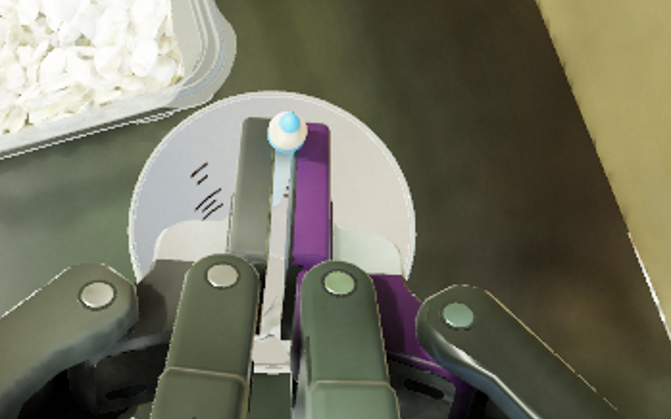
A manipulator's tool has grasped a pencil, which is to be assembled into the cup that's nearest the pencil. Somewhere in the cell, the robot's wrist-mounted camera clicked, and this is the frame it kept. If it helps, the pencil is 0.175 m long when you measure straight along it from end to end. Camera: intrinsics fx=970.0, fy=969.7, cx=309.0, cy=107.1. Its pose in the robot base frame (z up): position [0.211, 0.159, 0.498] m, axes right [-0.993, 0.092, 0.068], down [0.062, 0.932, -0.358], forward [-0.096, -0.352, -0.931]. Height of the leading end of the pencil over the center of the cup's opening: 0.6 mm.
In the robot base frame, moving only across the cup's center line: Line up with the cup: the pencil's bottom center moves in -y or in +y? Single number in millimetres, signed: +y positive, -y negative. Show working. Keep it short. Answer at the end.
Move right ≈ 1.8 mm, along [-0.98, 0.20, 0.00]
Move away from the camera ≈ -9.5 mm, along [-0.20, -0.98, 0.00]
y: 1.8 × 0.2 + -9.5 × -0.98 = 9.7 mm
So: 9.7

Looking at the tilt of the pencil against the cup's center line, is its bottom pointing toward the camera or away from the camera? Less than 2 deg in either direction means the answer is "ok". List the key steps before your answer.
If it were straight, the pencil would be seen about 16° from end-on
It's seen about 4° from end-on
Its rear end leans 16 - 4 = 12° toward the camera, so its bottom points away from the camera
So: away

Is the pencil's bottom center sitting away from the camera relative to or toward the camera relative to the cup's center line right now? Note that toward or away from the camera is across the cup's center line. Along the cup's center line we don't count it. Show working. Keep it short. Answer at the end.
Bottom at (271, 196), cup at (273, 224)
Gap along the axis ≈ 0.6 mm
Pushed straight in, it lands at (271, 196)
Its miss has a component of 26.9 px away from the camera
Scale that way ≈ 2.83 px/mm
Offset = 26.9 / 2.83 = 9.5 mm
So: away

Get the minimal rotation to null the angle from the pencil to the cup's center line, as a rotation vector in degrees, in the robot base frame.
[11, -2, 0]

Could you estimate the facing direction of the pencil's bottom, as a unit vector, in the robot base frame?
[-0.03, -0.20, -0.98]

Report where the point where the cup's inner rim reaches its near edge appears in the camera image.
(256, 365)

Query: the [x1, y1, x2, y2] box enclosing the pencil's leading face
[261, 186, 281, 206]

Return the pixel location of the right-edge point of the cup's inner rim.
(410, 240)

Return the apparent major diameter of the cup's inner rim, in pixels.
276 px

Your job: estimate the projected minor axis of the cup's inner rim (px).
268 px
